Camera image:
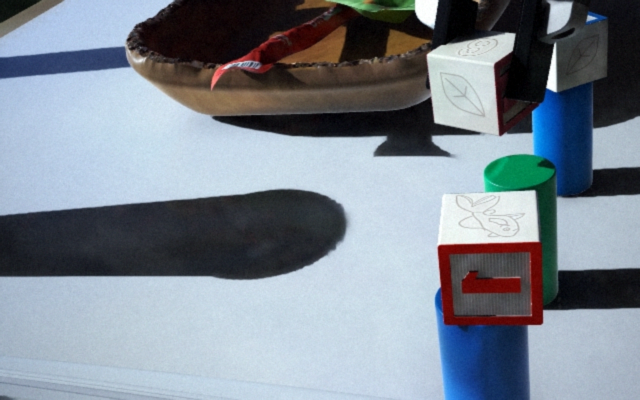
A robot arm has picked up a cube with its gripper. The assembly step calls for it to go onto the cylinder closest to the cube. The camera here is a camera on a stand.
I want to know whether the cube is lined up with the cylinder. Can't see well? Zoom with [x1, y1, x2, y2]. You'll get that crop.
[400, 0, 620, 220]
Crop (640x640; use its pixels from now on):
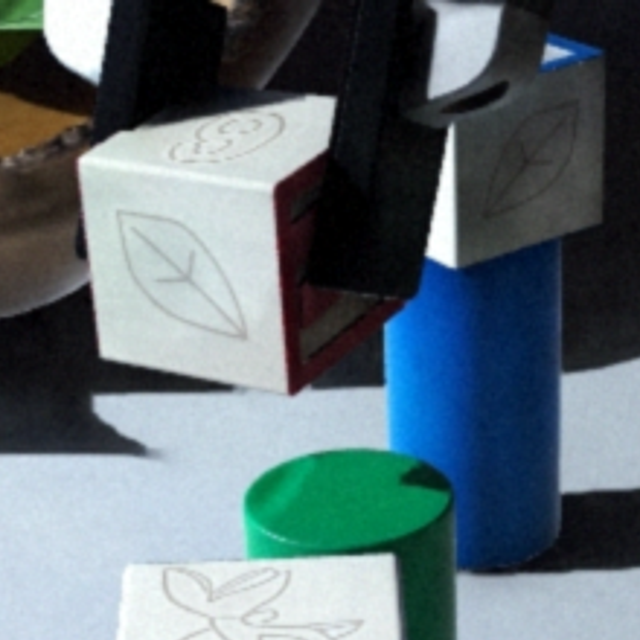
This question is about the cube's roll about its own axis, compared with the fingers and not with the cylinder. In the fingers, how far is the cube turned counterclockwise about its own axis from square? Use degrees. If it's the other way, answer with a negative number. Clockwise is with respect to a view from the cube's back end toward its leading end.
-5
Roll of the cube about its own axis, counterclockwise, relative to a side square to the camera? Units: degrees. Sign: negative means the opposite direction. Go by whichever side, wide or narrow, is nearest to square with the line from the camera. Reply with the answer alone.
-34
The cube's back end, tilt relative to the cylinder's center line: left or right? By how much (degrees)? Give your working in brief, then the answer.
Leading end at (252, 335)
30 mm back along its center line: (236, 130)
If it were straight, that would be at (242, 128)
The difference has a component of 5.9 px left
At about 7.74 px/mm, that's 5.9 / 7.74 = 0.8 mm
Its back end leans asin(0.8 / 30) = 2° that way, so its leading end points right
So: left, 2°
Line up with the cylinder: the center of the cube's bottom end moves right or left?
right
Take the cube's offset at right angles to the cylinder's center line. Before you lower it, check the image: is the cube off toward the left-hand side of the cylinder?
Yes
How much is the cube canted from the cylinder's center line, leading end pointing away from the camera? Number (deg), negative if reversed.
1
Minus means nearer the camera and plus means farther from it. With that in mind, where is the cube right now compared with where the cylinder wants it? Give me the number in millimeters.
+6.4 mm
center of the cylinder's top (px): (347, 494)
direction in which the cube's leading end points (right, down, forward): [0.17, 0.85, 0.49]
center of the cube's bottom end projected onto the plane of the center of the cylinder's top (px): (259, 477)
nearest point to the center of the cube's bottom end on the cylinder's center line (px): (343, 350)
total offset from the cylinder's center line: 13.6 mm
